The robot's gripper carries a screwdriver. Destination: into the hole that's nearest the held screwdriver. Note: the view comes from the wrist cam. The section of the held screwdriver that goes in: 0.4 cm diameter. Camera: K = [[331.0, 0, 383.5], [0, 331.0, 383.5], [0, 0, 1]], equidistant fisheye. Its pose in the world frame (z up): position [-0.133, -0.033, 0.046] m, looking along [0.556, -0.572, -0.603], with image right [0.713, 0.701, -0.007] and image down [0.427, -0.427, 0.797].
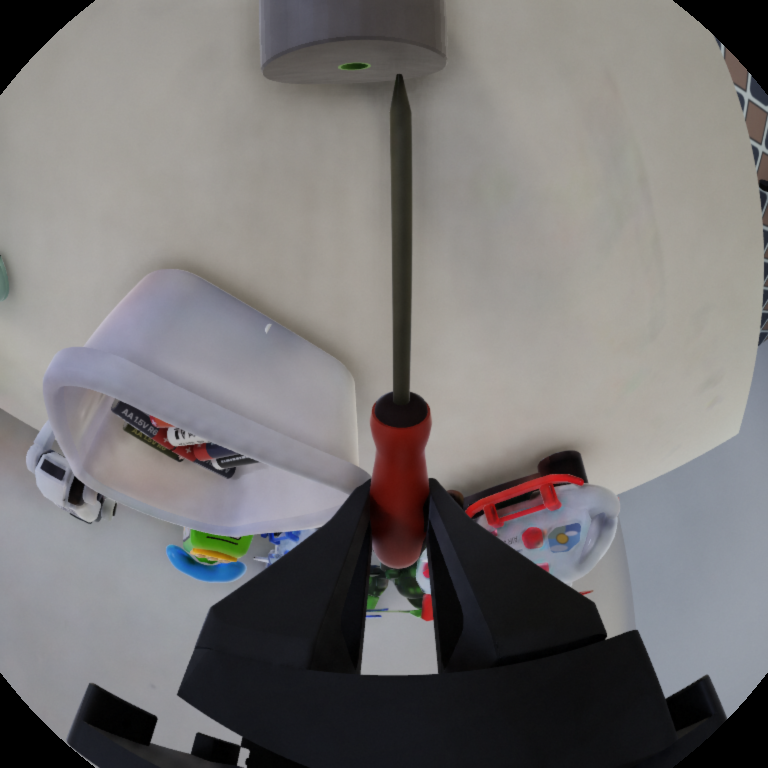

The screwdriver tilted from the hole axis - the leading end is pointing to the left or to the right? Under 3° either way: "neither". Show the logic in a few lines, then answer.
Leading end at [399, 74]
50 mm back along its center line: [401, 323]
If it were straight, that would be at [401, 313]
The difference has a component of 1.2 px to the left
At about 4.66 px/mm, that's 1.2 / 4.66 = 0.3 mm
Its back end leans asin(0.3 / 50) = 0° that way
Answer: neither

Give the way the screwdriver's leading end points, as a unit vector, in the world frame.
[-0.68, 0.66, -0.32]

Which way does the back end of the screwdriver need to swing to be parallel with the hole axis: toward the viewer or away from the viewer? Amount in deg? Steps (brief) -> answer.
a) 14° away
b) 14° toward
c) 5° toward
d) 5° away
If it were straight, the screwdriver would be seen about 76° from end-on
It's seen about 71° from end-on
Its back end leans 76 - 71 = 5° toward the viewer, so its leading end points away from the viewer
Answer: d

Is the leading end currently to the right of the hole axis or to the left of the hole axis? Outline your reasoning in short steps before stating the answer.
Leading end at [399, 74], hole at [354, 66]
Gap along the axis ≈ 2.6 mm
Pushed straight in, it lands at [399, 62]
Its miss has a component of 44.8 px to the right
Scale that way ≈ 5.65 px/mm
Offset = 44.8 / 5.65 = 7.9 mm
Answer: right

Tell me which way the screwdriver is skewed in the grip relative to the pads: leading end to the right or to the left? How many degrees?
0°

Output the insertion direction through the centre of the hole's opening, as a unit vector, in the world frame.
[-0.70, 0.68, -0.23]

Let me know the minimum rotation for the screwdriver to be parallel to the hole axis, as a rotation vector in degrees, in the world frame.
[4, 4, 0]

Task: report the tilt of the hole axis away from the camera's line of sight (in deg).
75

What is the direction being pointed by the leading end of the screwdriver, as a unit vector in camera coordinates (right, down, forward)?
[-0.02, -0.83, -0.56]

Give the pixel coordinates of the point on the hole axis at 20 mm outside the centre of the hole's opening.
[358, 162]
